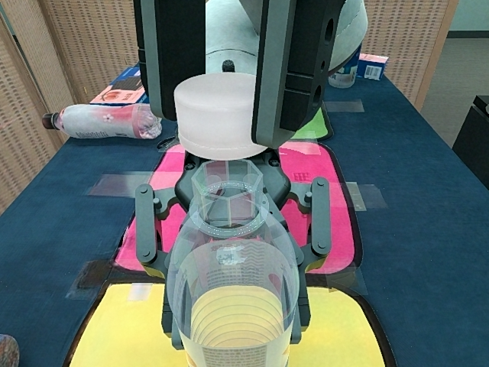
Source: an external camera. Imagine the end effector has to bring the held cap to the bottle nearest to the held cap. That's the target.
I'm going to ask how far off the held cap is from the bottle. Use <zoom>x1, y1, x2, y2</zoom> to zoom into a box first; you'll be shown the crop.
<zoom>90, 40, 300, 250</zoom>
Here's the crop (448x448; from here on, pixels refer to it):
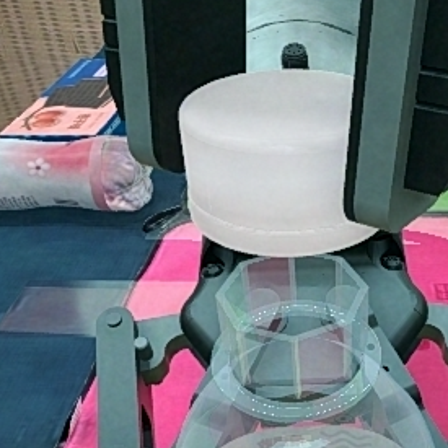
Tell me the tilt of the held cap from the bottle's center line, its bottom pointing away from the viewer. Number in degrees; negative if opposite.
-2
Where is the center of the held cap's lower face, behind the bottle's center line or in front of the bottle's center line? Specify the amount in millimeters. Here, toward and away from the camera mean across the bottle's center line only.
1.4 mm behind
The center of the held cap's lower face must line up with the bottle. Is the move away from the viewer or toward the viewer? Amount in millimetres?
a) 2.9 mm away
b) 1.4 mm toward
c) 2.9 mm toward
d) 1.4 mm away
b
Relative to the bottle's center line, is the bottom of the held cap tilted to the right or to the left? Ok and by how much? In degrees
1° left
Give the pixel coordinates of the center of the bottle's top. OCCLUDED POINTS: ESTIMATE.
(292, 290)
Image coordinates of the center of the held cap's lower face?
(291, 204)
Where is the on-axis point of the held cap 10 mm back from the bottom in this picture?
(289, 145)
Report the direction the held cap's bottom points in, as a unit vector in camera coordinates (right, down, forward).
[0.00, 0.80, 0.59]
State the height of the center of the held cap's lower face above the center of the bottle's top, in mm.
16.3
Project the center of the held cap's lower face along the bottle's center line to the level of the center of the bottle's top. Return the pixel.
(296, 285)
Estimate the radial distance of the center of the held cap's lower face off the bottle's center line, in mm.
1.5
